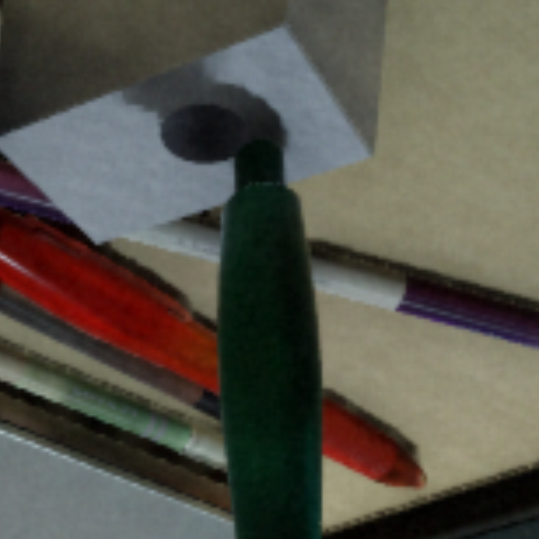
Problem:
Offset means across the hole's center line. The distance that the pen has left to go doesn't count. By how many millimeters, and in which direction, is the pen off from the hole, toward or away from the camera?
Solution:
1 mm away from the camera
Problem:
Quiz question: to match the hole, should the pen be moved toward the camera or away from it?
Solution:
Toward it
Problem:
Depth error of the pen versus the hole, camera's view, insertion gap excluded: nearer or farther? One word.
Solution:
farther
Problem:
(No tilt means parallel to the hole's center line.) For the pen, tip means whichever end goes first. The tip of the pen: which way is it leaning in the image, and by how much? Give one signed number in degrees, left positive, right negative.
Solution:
7°
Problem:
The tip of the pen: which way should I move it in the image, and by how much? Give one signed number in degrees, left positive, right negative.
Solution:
-7°
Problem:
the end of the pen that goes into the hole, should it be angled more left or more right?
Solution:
right
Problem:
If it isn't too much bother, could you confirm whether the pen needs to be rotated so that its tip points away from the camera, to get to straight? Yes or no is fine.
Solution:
No
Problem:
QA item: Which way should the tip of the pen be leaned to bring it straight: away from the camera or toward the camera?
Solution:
The tip should be leaned 5° toward the camera.
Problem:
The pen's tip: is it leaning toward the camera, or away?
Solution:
away
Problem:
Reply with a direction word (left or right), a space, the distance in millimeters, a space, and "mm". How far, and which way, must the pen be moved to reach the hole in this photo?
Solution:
left 8 mm
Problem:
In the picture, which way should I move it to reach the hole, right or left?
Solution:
left
